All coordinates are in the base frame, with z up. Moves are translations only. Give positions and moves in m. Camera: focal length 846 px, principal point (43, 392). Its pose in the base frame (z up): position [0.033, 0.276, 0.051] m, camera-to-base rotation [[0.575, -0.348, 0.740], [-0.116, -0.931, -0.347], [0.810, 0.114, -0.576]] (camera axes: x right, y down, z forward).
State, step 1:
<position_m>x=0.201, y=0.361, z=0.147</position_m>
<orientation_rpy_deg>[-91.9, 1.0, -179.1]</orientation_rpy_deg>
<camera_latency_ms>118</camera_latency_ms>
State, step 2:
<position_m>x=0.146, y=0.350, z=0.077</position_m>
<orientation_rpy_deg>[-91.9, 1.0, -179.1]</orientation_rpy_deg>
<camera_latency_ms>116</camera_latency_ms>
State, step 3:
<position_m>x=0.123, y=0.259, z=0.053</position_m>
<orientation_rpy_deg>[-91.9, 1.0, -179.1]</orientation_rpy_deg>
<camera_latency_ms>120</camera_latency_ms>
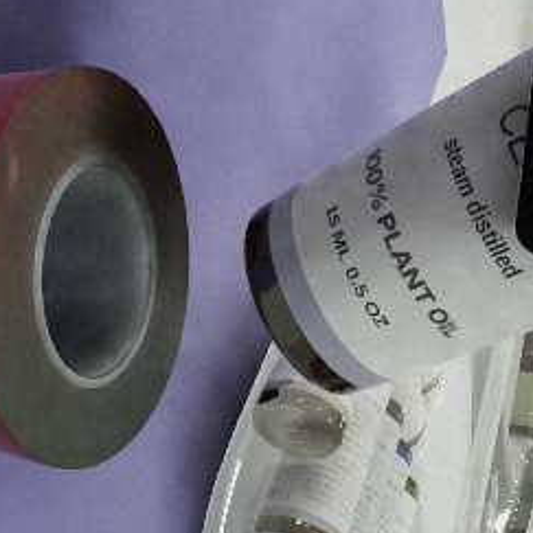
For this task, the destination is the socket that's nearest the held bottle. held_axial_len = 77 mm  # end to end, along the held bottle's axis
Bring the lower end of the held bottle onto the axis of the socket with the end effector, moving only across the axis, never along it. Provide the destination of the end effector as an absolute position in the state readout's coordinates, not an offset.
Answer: x=0.123, y=0.261, z=0.053

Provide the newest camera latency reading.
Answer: 120 ms
